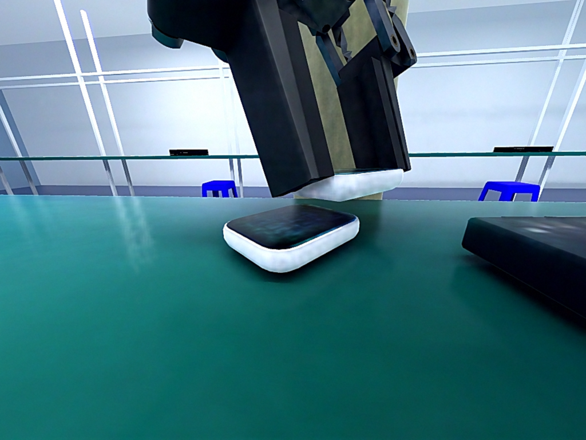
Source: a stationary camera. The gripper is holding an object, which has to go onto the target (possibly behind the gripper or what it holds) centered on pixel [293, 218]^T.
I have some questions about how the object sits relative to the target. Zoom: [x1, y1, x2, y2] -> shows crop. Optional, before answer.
[190, 90, 500, 400]
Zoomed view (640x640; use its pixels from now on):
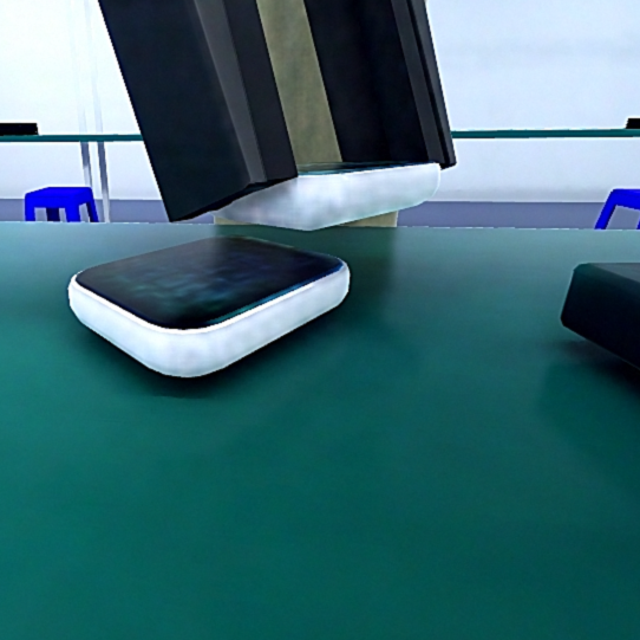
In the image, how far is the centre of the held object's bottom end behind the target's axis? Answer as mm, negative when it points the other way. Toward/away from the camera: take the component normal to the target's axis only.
+19.9
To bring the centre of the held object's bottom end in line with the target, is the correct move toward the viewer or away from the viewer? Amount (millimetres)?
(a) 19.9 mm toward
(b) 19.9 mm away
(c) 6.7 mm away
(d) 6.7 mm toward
a
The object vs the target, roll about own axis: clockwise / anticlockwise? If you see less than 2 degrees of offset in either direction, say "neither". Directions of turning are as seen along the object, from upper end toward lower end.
clockwise
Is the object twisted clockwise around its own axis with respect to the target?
yes
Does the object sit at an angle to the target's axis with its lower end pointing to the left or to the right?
right
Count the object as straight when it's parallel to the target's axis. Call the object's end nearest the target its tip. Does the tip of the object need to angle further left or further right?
Further left
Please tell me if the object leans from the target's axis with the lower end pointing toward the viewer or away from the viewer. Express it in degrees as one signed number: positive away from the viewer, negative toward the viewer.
-3
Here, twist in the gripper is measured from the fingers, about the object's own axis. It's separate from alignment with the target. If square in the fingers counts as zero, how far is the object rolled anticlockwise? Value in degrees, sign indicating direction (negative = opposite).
0
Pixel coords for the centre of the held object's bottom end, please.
[315, 214]
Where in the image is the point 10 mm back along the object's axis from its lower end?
[316, 169]
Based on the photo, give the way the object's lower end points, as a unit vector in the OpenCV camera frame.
[0.05, 0.96, 0.27]
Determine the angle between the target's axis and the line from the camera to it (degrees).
72 degrees
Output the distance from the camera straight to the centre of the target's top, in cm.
7.9 cm
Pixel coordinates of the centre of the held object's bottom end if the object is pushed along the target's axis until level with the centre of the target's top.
[313, 241]
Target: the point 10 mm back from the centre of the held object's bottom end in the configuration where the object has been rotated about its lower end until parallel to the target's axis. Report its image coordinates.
[318, 169]
